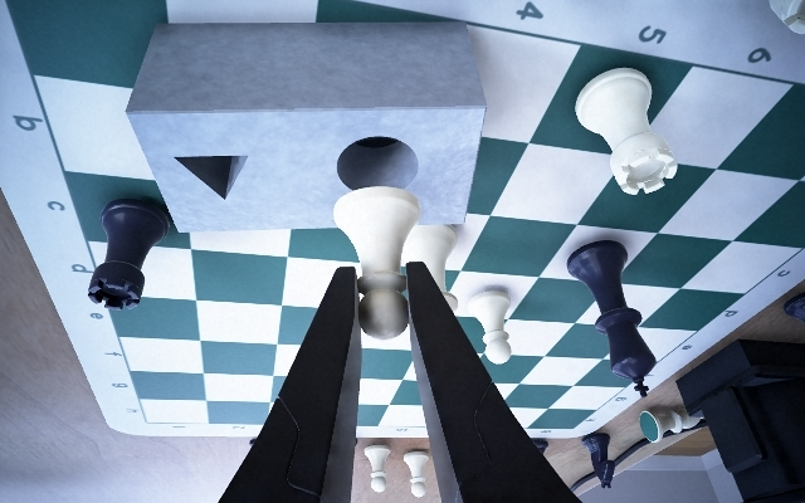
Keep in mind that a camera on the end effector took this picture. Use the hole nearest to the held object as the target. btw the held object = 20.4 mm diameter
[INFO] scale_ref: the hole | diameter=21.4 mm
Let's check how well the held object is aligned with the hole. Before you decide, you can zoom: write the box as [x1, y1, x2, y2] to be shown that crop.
[230, 70, 550, 390]
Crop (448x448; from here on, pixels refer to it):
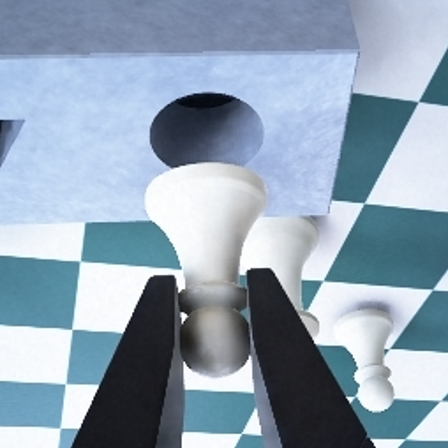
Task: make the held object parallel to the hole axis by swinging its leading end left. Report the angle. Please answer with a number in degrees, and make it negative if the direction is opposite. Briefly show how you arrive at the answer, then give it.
Leading end at (206, 189)
30 mm back along its center line: (216, 361)
If it were straight, that would be at (215, 342)
The difference has a component of 0.4 px right
At about 6.67 px/mm, that's 0.4 / 6.67 = 0.1 mm
Its rear end leans asin(0.1 / 30) = 0° that way
=> 0
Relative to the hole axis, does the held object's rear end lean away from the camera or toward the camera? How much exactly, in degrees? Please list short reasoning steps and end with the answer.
If it were straight, the held object would be seen about 48° from end-on
It's seen about 62° from end-on
Its rear end leans 62 - 48 = 14° away from the camera, so its leading end points toward the camera
=> Away, 14°
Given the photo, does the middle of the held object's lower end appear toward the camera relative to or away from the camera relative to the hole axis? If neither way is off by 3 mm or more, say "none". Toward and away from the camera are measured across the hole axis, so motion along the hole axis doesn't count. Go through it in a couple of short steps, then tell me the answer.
Leading end at (206, 189), hole at (207, 136)
Gap along the axis ≈ 17.1 mm
Pushed straight in, it lands at (202, 120)
Its miss has a component of 16.8 px toward the camera
Scale that way ≈ 3.98 px/mm
Offset = 16.8 / 3.98 = 4.2 mm
=> Toward
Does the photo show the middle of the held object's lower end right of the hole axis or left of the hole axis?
Left
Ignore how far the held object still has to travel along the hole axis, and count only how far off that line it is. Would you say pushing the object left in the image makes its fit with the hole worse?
Yes
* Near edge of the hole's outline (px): (204, 92)
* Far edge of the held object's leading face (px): (207, 216)
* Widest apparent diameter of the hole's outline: 115 px
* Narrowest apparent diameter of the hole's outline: 83 px
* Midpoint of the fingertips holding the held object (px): (205, 289)
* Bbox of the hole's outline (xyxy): [149, 92, 264, 175]
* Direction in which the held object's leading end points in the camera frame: [-0.07, -0.91, 0.40]
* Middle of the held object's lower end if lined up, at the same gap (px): (211, 205)
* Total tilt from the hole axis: 14°
